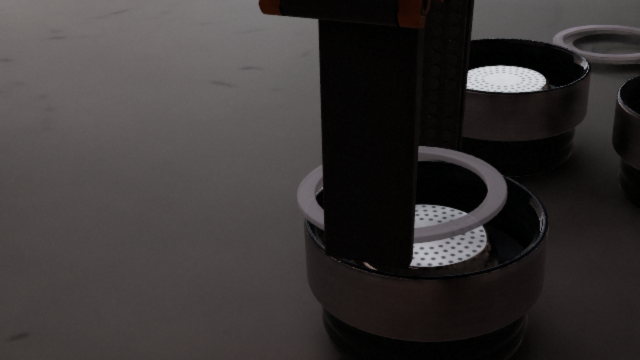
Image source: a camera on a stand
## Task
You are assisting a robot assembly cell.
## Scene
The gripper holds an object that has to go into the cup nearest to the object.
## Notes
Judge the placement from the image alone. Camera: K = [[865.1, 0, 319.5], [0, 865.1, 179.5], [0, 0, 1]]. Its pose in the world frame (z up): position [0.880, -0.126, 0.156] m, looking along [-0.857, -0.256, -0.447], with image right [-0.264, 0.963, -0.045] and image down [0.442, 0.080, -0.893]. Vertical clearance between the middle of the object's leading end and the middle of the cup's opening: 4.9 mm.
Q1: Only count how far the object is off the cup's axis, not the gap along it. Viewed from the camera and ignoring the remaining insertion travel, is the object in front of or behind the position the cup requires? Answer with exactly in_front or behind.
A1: behind

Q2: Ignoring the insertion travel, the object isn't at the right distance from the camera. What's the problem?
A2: It's too far from the camera.

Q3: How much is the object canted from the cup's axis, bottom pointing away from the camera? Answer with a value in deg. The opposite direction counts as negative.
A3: -1

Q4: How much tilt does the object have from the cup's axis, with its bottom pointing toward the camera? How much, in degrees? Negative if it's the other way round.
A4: 1

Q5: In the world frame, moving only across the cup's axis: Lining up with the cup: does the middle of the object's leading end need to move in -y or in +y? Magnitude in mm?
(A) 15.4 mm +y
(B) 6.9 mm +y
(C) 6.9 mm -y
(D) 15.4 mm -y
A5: B

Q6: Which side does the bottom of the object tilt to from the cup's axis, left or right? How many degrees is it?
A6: Right, 2 deg

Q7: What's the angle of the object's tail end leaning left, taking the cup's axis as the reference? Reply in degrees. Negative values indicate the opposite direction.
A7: 2

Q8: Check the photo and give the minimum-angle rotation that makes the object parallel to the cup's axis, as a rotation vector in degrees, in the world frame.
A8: [-2, 1, 0]

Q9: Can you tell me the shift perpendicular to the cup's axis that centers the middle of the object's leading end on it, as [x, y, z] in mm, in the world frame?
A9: [1.0, 6.9, 0.0]

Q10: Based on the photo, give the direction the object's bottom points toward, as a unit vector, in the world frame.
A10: [0.01, 0.03, -1.00]
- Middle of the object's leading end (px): [400, 193]
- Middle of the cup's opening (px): [424, 212]
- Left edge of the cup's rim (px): [309, 211]
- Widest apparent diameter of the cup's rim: 232 px
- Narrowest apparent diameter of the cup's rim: 112 px
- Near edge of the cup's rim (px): [425, 275]
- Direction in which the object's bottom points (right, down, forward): [0.07, 0.90, 0.43]
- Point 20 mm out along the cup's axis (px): [425, 147]
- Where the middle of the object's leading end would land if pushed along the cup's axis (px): [400, 208]
